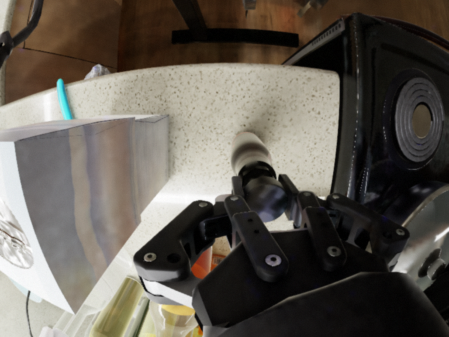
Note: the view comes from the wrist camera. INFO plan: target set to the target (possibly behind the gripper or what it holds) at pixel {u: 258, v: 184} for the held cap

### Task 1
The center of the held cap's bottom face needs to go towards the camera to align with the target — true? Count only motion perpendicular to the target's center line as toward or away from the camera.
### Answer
yes
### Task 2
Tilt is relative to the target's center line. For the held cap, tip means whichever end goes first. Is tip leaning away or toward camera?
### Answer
toward
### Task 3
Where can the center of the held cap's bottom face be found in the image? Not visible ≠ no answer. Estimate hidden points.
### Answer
(262, 195)
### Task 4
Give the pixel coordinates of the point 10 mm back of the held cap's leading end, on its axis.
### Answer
(265, 203)
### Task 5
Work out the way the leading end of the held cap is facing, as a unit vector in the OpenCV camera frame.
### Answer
[-0.03, -0.40, 0.91]
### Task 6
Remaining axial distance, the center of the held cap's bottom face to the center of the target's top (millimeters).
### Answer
9.1 mm
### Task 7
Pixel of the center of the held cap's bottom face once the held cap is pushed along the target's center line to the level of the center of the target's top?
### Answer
(261, 191)
